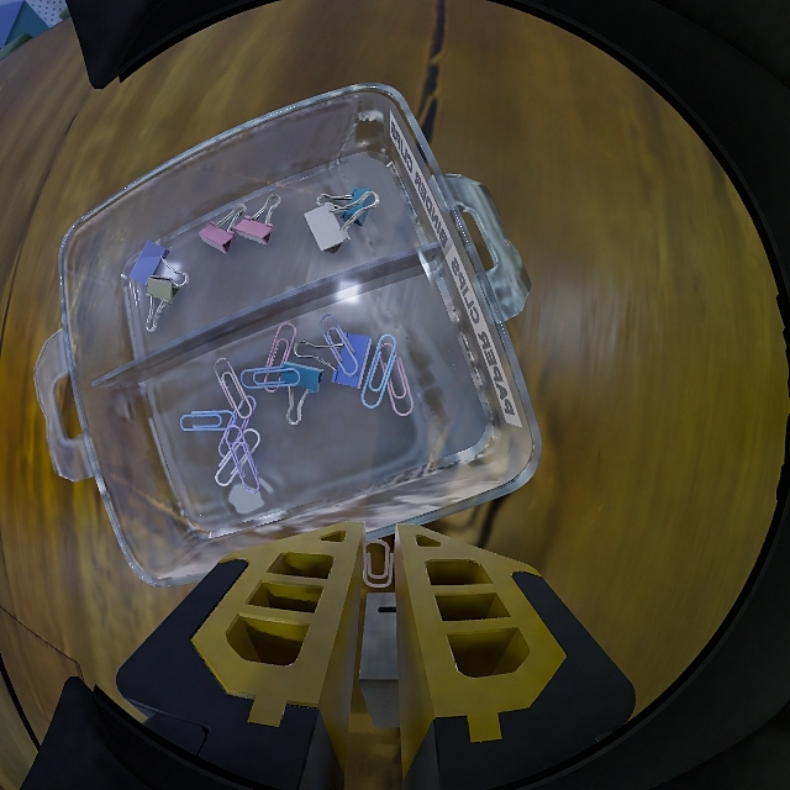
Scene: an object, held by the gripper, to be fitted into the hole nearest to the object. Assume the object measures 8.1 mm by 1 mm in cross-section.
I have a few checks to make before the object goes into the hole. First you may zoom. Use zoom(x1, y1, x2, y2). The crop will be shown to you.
zoom(290, 490, 450, 650)
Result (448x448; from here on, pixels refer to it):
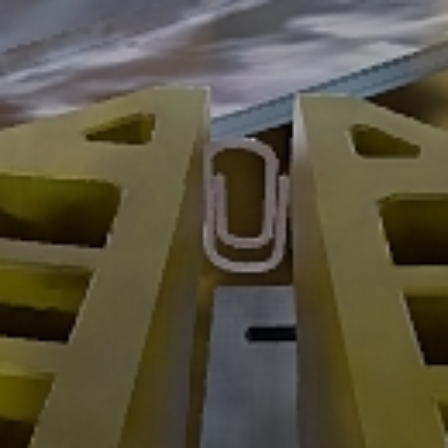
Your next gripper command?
Swing the object's tail end 4 deg to the left and 19 deg away from the viewer, pivoting on its leading end. Shift the object 3.8 mm to the right and 8.0 mm toward the viewer. Then guide it straight in.
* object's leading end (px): (243, 269)
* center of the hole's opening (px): (289, 333)
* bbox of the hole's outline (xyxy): [244, 324, 334, 342]
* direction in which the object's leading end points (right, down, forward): [-0.04, 0.78, 0.62]
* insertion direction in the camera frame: [0.07, 0.93, 0.35]
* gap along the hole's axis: 2.3 mm
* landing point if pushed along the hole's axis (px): (245, 282)
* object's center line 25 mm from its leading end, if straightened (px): (218, 96)
